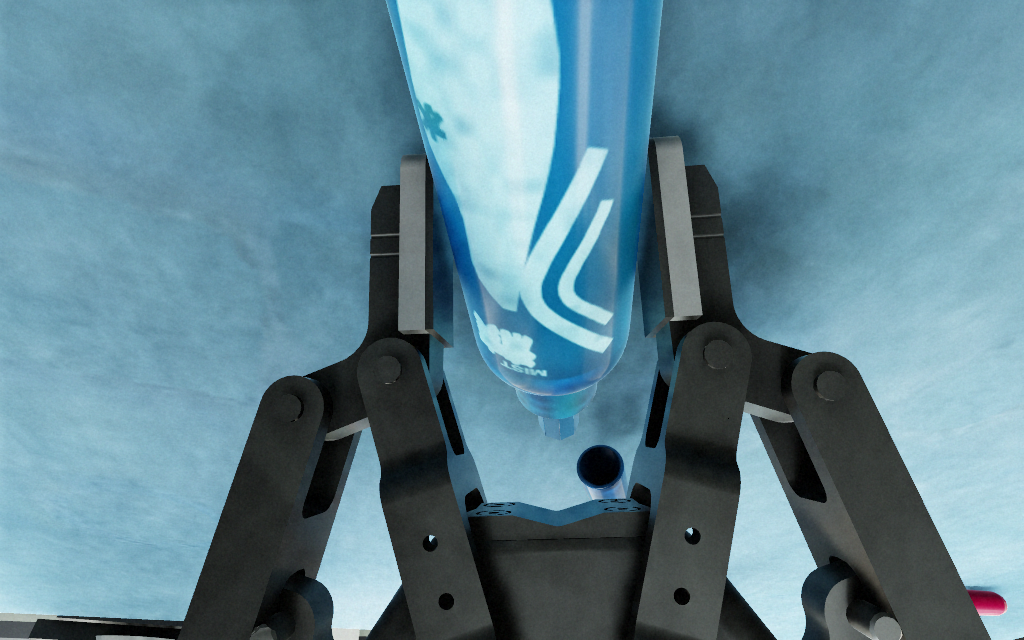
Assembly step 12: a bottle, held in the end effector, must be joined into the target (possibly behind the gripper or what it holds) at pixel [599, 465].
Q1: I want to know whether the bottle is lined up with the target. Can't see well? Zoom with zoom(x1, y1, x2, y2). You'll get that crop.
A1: zoom(470, 310, 680, 520)
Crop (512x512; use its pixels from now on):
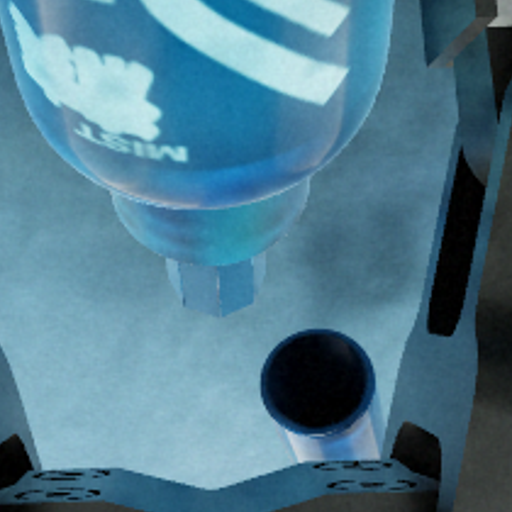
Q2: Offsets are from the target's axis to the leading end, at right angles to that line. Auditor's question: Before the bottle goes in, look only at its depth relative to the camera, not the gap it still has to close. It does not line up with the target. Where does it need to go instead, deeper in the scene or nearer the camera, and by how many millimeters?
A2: Nearer the camera, 4.8 mm
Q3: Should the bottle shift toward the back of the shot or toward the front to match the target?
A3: Toward the front
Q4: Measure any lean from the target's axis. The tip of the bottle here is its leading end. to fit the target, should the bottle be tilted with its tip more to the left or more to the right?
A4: right
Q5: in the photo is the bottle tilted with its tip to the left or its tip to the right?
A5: left
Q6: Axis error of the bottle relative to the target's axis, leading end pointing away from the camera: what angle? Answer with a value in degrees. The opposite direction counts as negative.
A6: 3.4
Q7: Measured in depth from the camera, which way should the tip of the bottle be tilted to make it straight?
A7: Toward the camera
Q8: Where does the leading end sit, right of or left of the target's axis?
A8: left
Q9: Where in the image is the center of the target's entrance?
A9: (316, 379)
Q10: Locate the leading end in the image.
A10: (217, 273)
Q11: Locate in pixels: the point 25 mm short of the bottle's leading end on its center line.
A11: (209, 176)
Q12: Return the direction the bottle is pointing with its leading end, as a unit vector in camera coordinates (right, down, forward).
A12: [0.11, 0.63, 0.77]
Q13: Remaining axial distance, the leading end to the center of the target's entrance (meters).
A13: 0.0309 m
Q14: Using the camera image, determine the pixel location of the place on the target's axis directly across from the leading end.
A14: (282, 281)
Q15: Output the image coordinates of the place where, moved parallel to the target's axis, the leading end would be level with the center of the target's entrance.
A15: (257, 370)
